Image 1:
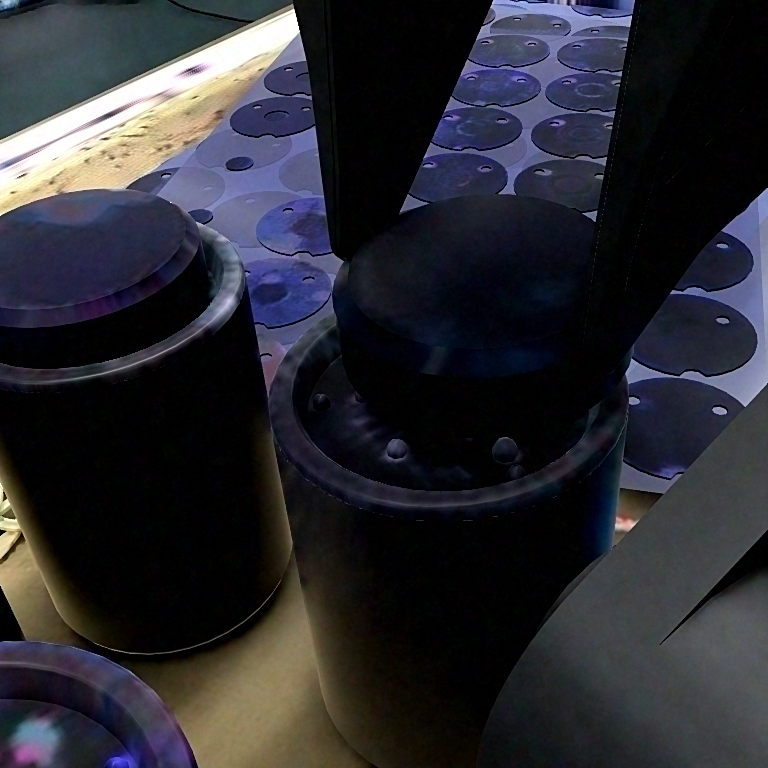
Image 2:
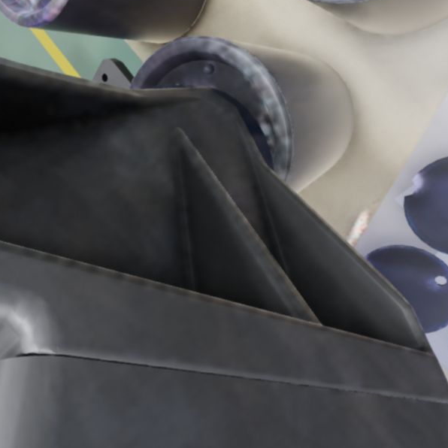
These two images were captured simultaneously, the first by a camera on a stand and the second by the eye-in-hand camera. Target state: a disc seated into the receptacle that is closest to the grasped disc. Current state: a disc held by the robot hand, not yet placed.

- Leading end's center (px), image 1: (485,337)
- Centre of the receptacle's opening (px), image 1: (445,379)
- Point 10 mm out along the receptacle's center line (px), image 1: (444,339)
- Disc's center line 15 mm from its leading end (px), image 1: (482,275)
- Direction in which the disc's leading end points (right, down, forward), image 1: [0.11, 0.75, 0.65]
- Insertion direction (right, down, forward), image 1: [0.07, 0.78, 0.63]
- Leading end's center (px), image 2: (195,173)
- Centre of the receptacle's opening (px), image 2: (192,143)
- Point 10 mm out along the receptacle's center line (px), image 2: (175,147)
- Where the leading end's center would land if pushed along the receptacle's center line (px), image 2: (204,169)
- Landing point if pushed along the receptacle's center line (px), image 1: (485,359)

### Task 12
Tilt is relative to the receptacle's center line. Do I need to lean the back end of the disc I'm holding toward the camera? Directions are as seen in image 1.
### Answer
No.

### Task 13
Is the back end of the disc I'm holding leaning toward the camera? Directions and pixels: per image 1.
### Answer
Yes.

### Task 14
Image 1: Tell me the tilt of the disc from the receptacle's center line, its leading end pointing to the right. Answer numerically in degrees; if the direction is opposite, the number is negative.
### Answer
2

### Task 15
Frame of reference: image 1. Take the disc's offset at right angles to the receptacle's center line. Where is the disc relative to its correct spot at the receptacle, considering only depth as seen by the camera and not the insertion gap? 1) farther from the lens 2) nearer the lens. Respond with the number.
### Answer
1

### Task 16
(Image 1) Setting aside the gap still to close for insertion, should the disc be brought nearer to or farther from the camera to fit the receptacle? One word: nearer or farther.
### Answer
nearer

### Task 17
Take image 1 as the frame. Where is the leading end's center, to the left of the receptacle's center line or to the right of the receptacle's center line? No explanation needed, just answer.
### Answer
Right

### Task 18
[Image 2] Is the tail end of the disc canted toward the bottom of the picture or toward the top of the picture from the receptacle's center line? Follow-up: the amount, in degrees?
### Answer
Up, 3°

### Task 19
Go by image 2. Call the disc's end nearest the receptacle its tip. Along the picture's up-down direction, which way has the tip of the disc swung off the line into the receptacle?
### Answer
Downward
